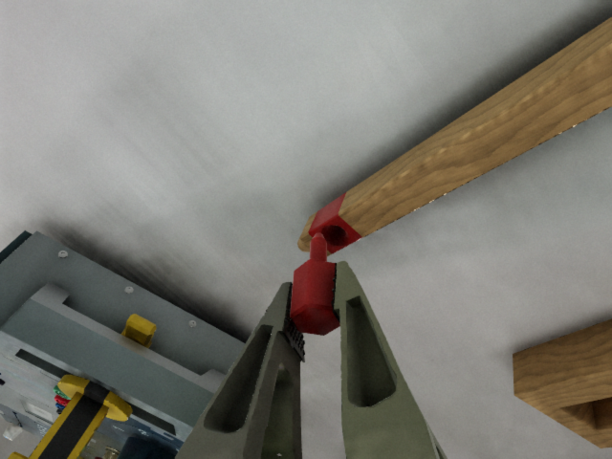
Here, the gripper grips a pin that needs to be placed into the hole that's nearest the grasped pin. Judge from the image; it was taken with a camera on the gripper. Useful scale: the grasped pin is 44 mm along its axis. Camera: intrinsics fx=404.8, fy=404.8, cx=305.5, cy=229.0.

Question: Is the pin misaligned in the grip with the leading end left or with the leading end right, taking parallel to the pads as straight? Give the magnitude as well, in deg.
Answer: Right, 1°
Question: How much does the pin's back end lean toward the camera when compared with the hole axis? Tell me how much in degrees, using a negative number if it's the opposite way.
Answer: 7
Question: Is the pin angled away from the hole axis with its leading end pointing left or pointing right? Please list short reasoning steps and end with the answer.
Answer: Leading end at [318, 235]
30 mm back along its center line: [317, 290]
If it were straight, that would be at [295, 289]
The difference has a component of 20.2 px right
At about 2.69 px/mm, that's 20.2 / 2.69 = 7.5 mm
Its back end leans asin(7.5 / 30) = 14° that way, so its leading end points left
Answer: Left
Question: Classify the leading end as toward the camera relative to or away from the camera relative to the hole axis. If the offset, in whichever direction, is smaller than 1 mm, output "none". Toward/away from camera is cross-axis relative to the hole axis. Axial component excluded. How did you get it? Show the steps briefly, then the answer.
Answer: Leading end at [318, 235], hole at [335, 235]
Gap along the axis ≈ 5.0 mm
Pushed straight in, it lands at [322, 227]
Its miss has a component of 3.3 px toward the camera
Scale that way ≈ 1.57 px/mm
Offset = 3.3 / 1.57 = 2.1 mm
Answer: Toward
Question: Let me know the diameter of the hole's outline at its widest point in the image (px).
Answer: 26 px
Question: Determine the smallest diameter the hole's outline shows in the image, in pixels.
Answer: 18 px
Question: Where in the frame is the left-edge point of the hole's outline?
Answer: [322, 230]
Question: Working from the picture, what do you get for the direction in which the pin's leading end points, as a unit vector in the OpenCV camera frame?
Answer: [0.04, -0.67, 0.74]
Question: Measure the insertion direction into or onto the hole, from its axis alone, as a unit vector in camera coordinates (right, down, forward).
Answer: [0.31, -0.68, 0.67]
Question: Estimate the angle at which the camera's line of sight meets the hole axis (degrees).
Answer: 47°
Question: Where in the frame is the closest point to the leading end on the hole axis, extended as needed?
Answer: [332, 243]
